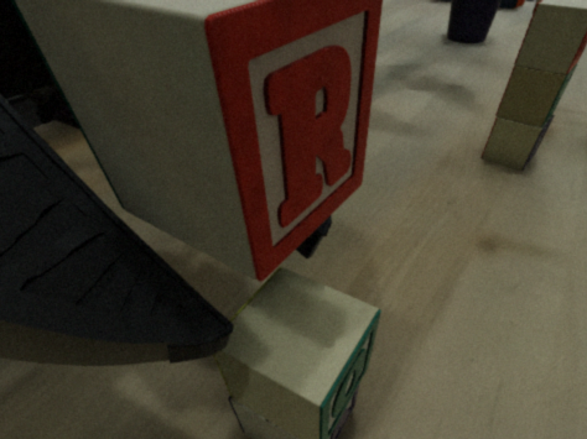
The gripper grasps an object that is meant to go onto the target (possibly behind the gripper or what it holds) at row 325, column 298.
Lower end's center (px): (247, 197)
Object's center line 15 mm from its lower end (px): (230, 106)
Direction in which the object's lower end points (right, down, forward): [0.00, 0.63, 0.77]
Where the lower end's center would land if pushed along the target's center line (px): (266, 307)
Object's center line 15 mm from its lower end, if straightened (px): (231, 105)
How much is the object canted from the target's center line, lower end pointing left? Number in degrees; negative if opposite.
-0.5
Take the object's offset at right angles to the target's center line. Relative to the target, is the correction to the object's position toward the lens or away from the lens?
Toward the lens
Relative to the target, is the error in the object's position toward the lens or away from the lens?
Away from the lens
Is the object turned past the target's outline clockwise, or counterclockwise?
clockwise
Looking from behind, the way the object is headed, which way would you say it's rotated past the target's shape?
Clockwise.
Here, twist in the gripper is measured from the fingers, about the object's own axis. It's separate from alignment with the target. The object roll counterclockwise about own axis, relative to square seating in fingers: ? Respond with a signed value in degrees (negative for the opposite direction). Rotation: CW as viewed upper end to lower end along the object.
-1.0
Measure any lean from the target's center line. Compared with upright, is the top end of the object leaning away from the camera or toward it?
toward
